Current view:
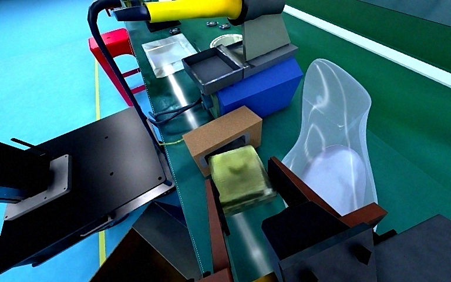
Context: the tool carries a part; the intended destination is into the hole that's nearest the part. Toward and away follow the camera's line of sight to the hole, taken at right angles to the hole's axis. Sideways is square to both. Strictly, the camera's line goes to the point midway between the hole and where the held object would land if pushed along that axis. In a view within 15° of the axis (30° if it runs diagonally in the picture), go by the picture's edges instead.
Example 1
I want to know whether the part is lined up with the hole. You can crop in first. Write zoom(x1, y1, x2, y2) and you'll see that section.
zoom(190, 120, 300, 230)
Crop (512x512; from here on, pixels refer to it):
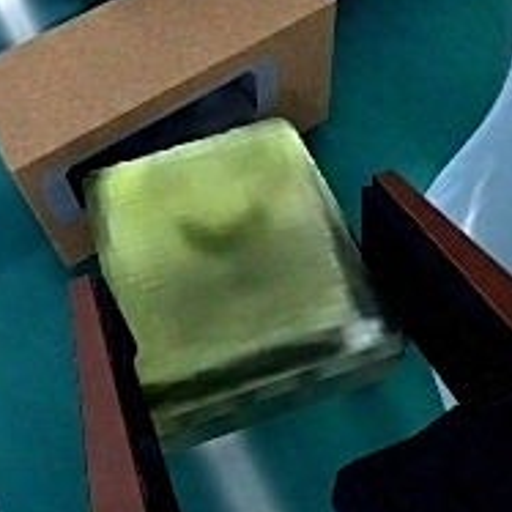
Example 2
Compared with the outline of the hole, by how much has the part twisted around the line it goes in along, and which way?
Clockwise, 3°.
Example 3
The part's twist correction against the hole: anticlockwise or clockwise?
The twist correction is anticlockwise.
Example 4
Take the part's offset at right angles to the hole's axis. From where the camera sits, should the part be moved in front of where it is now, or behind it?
behind
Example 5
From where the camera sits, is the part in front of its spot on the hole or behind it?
in front
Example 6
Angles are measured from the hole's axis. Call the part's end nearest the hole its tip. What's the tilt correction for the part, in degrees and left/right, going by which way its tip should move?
12° left
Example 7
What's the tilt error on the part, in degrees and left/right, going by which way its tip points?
12° right
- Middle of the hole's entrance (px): (168, 138)
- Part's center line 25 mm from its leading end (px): (217, 237)
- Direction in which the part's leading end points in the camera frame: [-0.28, -0.69, 0.67]
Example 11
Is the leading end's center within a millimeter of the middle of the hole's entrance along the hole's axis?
No
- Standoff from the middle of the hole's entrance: 10 mm
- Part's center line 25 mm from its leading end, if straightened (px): (239, 228)
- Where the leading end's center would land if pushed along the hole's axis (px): (167, 133)
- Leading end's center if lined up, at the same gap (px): (186, 163)
